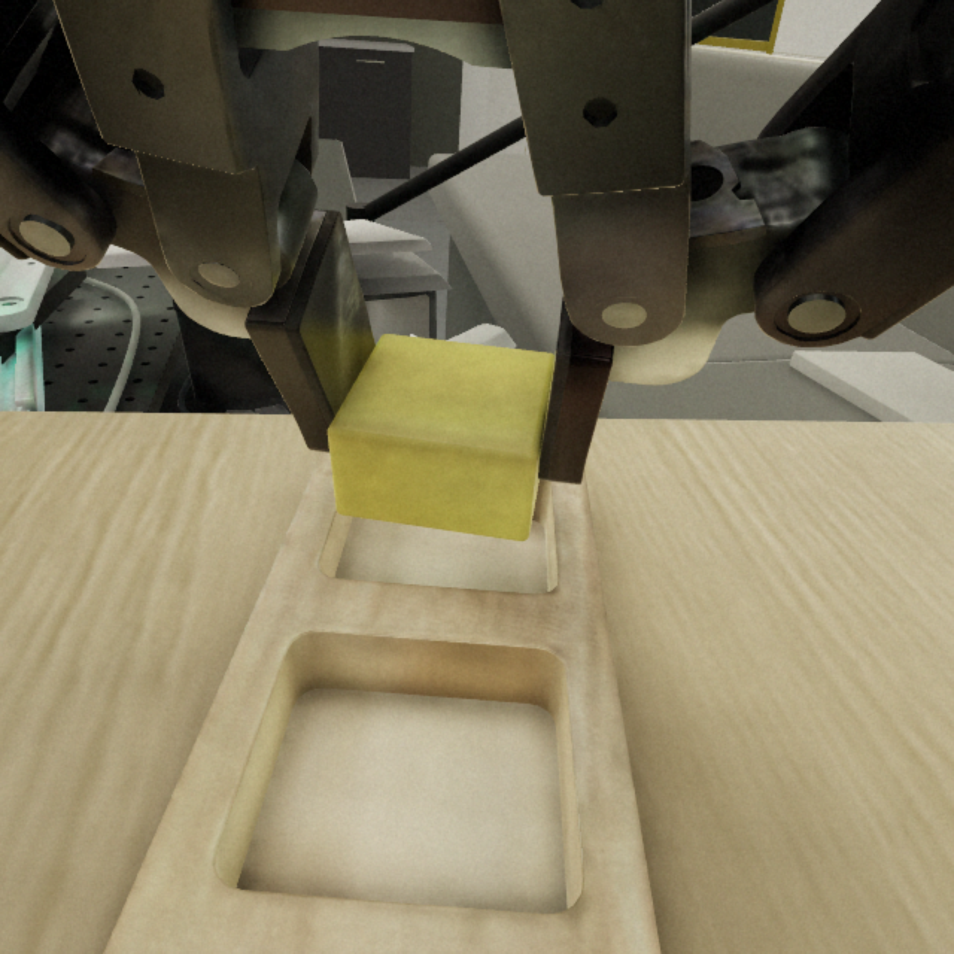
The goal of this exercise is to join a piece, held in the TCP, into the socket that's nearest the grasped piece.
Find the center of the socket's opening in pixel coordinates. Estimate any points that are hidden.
(444, 517)
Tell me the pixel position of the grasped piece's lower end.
(449, 471)
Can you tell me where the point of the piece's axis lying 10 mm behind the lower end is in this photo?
(450, 424)
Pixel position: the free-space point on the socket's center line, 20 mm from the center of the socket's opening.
(449, 418)
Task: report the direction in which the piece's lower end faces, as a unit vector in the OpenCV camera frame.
[-0.03, 0.77, 0.63]
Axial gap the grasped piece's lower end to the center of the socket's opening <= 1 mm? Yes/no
no
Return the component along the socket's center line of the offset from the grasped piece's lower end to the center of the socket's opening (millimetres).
10.0
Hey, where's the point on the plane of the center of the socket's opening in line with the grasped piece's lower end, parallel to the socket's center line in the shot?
(447, 519)
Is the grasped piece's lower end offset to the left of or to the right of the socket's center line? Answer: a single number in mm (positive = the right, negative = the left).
0.4
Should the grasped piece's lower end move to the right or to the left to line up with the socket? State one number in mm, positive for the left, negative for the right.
0.4
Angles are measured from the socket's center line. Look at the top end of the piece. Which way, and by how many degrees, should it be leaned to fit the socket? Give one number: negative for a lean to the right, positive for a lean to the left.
-2°
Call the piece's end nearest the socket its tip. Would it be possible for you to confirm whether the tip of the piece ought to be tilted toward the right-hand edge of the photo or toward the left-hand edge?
It ought to be tilted toward the left-hand edge.
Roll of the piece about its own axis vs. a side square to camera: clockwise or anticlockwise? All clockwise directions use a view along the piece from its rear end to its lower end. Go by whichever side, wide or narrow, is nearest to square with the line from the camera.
clockwise
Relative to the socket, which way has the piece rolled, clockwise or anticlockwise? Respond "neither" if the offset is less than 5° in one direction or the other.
clockwise
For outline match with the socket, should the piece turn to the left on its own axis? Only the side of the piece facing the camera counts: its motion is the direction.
no
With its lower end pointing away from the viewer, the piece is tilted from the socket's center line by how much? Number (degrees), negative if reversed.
8
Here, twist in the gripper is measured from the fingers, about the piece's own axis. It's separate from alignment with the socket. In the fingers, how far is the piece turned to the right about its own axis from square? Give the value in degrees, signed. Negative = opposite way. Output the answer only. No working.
-1
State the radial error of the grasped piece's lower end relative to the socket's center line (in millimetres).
0.7
